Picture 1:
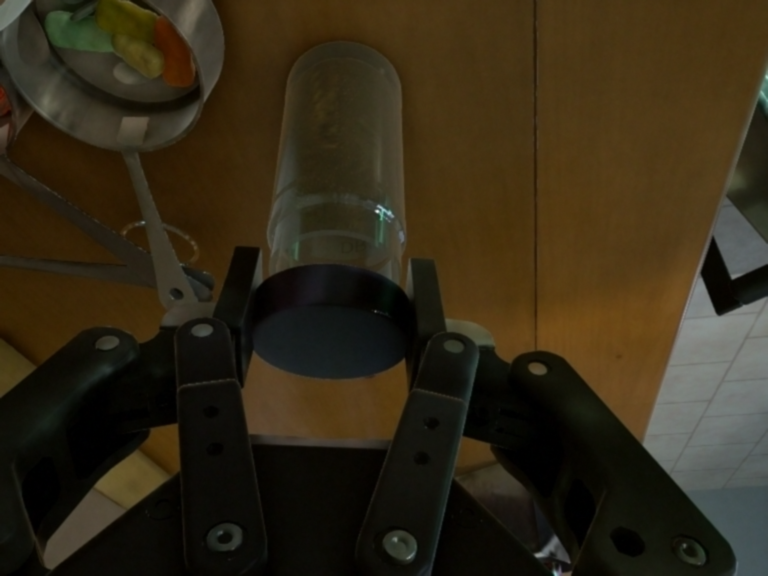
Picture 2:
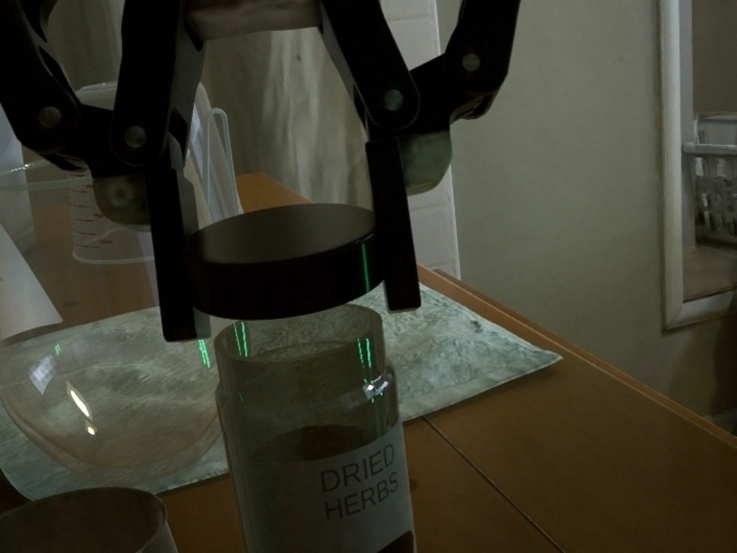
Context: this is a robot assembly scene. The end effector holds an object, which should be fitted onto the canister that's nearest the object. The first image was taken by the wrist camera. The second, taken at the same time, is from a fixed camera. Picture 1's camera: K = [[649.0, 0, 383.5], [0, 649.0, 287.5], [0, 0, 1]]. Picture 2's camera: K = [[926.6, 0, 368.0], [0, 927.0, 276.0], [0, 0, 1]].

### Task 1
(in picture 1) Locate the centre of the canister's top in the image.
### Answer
(335, 273)
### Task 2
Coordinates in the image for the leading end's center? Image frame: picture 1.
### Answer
(332, 308)
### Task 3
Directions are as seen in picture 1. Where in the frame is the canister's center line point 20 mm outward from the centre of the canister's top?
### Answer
(332, 332)
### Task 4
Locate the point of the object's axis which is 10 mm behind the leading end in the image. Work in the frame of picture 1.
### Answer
(330, 339)
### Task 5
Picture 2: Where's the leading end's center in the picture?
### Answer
(289, 282)
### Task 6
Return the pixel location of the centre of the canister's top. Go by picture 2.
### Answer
(298, 330)
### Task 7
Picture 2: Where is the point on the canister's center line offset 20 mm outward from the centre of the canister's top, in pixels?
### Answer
(286, 245)
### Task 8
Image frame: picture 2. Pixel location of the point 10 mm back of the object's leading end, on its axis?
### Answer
(282, 239)
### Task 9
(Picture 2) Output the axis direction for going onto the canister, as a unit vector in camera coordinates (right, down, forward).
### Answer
[0.11, 0.95, 0.28]
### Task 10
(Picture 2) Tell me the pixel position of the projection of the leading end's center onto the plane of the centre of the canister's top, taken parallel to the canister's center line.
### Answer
(296, 331)
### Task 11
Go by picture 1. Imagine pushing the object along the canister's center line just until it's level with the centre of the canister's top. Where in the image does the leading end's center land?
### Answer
(333, 275)
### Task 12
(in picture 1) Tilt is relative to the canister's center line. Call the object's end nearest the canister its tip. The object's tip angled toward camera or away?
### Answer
toward
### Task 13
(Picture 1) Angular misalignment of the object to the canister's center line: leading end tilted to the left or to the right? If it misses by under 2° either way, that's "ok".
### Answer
ok
